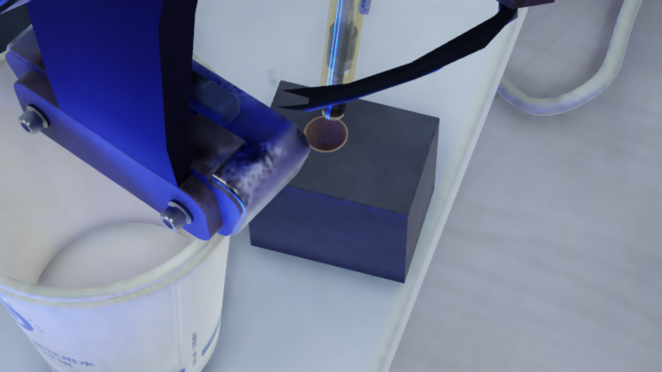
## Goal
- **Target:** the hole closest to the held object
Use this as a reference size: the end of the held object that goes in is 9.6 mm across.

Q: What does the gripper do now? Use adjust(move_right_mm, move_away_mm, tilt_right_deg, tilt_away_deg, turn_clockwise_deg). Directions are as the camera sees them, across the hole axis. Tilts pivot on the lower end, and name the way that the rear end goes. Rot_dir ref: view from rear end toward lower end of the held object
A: adjust(-2.1, -5.6, -6, -10, 0)
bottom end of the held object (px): (332, 112)
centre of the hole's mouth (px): (325, 133)
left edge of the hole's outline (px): (305, 134)
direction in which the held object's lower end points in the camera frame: [-0.09, 0.67, 0.73]
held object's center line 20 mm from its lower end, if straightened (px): (332, 69)
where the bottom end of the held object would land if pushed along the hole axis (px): (333, 116)
